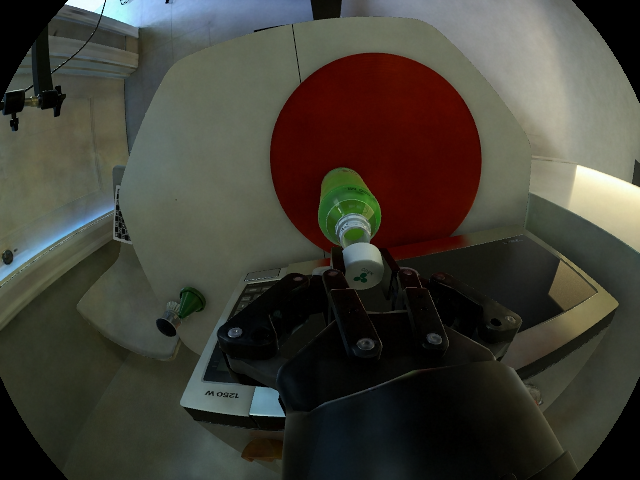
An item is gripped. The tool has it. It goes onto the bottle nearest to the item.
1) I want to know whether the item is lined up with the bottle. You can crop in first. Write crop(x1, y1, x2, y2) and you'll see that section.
crop(300, 210, 400, 310)
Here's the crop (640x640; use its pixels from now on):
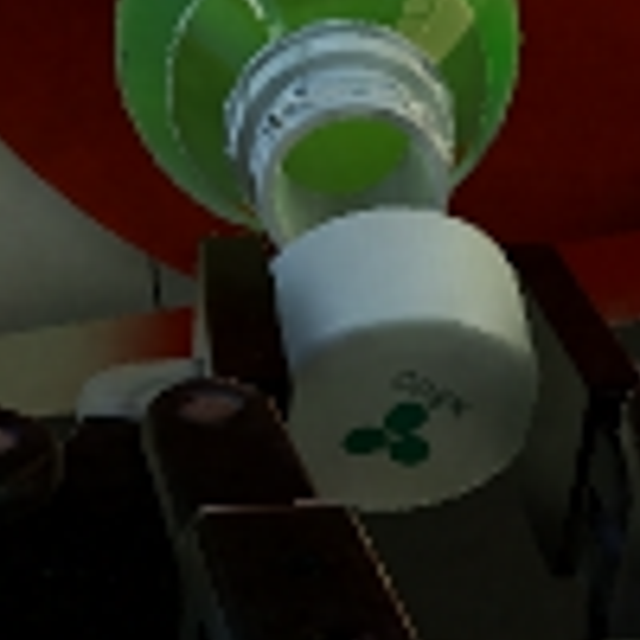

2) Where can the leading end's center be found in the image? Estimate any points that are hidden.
[383, 307]

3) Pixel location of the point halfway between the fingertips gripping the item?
[373, 320]

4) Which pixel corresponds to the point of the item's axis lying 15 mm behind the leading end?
[398, 406]

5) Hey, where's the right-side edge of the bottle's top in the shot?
[449, 171]

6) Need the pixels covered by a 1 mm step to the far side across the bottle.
7.1

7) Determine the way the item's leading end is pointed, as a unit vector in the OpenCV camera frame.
[0.01, -0.62, 0.78]

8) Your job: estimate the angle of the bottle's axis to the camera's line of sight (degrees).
26°

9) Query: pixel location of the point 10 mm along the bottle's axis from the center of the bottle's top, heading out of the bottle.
[362, 228]

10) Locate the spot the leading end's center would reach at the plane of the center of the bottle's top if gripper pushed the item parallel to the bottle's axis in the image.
[356, 193]

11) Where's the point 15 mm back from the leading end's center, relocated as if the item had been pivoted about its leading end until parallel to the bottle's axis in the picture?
[399, 379]

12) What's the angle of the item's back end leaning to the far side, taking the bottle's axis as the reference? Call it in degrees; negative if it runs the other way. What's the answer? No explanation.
+14
